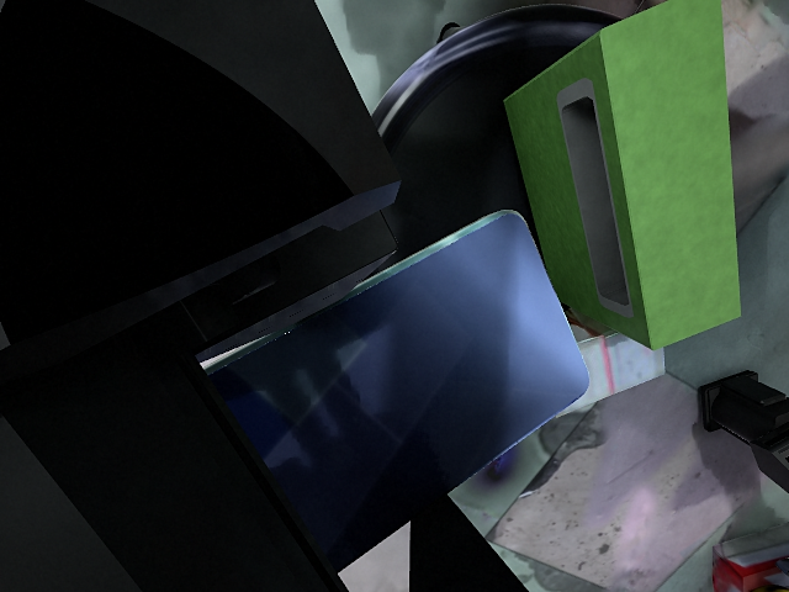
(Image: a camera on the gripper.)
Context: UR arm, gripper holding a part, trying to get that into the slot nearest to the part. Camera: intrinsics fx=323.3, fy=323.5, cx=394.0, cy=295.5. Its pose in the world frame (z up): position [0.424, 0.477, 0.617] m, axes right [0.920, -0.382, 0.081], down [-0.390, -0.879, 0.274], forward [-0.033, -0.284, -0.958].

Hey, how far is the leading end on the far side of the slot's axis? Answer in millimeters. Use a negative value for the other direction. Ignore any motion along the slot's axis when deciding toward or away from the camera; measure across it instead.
-5.1

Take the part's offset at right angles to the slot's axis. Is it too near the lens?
Yes

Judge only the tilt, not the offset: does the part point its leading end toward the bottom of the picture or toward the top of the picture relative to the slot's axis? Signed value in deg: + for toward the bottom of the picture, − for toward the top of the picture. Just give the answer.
-8

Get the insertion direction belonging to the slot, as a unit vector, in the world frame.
[1.00, -0.01, 0.00]

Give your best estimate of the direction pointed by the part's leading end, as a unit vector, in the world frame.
[0.97, 0.04, -0.25]

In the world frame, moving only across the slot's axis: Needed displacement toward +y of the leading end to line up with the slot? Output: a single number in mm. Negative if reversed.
22.5

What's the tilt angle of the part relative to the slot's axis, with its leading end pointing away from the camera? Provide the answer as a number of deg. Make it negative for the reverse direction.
13

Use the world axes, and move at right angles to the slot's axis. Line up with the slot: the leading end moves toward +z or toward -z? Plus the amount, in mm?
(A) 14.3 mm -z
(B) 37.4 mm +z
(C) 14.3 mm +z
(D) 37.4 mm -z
A

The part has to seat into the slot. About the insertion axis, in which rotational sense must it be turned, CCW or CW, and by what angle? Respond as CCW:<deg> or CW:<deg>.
CW:8

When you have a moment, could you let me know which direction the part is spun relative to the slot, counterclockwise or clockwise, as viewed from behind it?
Counterclockwise

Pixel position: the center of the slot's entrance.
(596, 210)

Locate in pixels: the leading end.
(549, 298)

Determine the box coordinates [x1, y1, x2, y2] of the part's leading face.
[503, 210, 594, 379]

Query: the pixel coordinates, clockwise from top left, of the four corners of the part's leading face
(503, 216), (524, 210), (594, 379), (569, 371)

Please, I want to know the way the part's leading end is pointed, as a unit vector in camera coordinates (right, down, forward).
[0.86, -0.48, 0.20]

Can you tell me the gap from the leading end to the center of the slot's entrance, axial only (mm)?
35.1 mm

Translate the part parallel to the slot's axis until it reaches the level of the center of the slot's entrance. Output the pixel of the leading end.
(631, 265)
